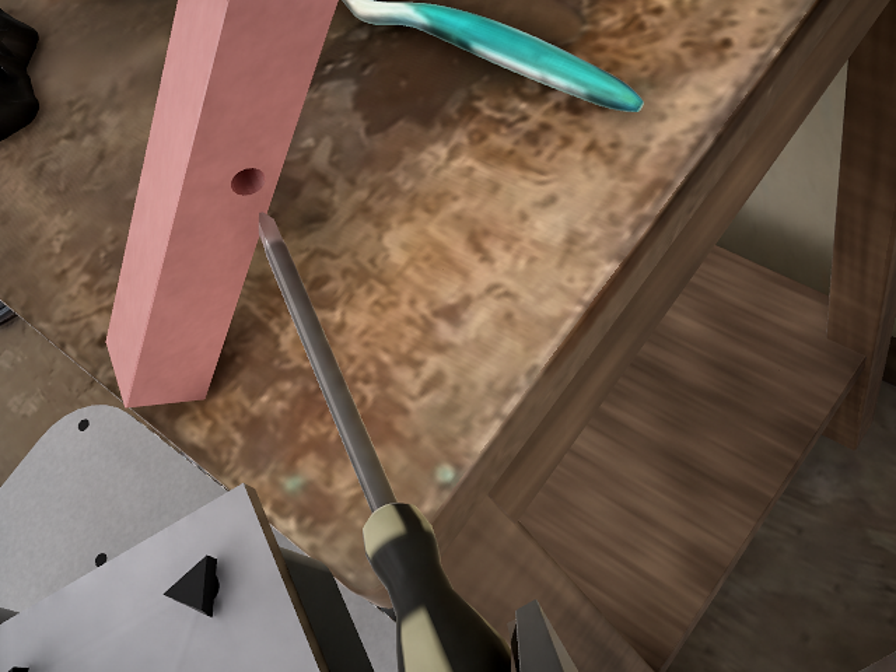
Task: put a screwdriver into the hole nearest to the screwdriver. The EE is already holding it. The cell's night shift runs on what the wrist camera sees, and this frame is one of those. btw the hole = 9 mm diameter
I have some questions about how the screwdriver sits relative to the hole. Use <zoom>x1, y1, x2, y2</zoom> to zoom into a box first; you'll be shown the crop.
<zoom>200, 150, 380, 330</zoom>
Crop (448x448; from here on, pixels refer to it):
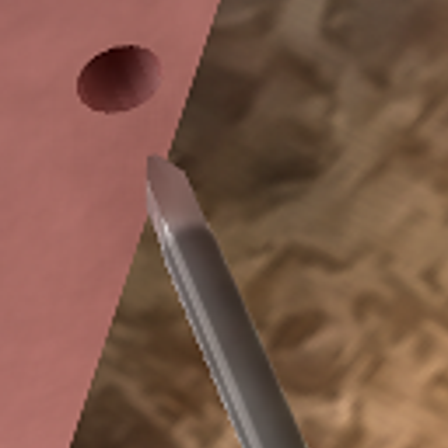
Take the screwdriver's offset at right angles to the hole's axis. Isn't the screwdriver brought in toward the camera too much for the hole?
No
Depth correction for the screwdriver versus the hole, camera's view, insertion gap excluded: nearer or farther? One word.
nearer
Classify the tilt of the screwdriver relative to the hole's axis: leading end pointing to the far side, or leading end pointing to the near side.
Far side
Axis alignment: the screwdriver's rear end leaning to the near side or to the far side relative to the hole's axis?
Near side
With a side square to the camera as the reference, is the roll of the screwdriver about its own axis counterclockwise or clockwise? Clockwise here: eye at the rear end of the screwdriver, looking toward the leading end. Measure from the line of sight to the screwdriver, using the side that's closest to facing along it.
Clockwise
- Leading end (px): (151, 158)
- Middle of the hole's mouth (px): (120, 79)
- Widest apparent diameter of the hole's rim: 89 px
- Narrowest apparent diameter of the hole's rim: 64 px
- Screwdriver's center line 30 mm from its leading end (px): (237, 361)
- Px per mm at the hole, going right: 10.0
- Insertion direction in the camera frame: [-0.41, -0.75, 0.53]
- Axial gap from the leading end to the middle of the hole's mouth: 8.5 mm
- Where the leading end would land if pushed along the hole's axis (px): (126, 101)
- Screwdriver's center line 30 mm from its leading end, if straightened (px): (249, 375)
